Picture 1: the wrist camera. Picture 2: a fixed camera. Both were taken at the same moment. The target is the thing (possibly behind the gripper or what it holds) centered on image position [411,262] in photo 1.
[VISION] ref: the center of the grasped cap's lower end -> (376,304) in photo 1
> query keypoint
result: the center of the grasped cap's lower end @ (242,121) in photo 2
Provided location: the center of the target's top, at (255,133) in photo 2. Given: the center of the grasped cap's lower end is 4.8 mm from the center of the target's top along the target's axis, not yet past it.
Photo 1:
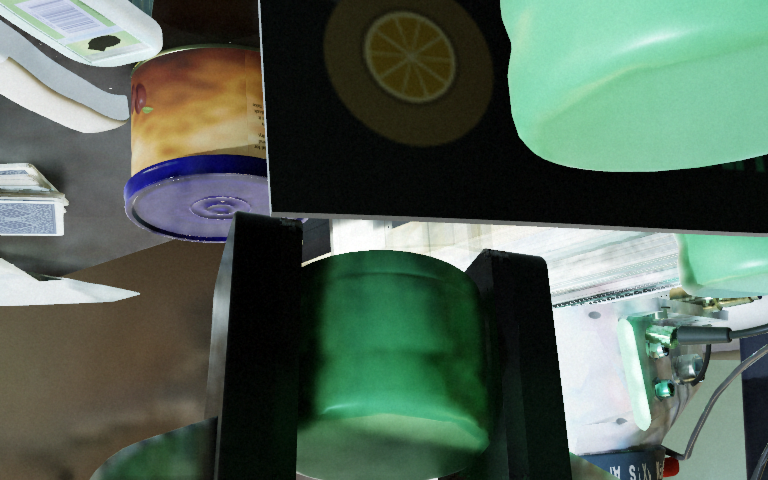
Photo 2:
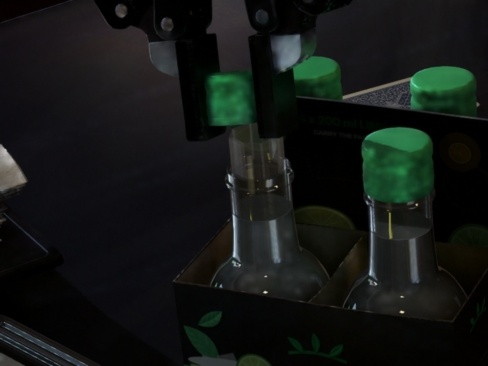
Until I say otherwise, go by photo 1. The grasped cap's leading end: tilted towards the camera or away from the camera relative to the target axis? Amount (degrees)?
away, 20 degrees
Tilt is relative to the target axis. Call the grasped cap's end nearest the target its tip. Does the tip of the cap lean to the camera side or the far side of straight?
It leans to the far side, by 20°.
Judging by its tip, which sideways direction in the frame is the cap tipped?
Right
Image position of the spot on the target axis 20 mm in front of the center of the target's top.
(424,429)
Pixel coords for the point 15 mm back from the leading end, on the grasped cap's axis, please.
(379,421)
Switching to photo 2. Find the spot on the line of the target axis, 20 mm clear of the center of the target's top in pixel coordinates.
(251,83)
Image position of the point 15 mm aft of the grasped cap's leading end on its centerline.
(238,81)
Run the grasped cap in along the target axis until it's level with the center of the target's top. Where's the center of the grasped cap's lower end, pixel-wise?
(243,133)
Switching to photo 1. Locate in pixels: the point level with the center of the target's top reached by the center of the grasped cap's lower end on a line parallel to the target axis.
(374,265)
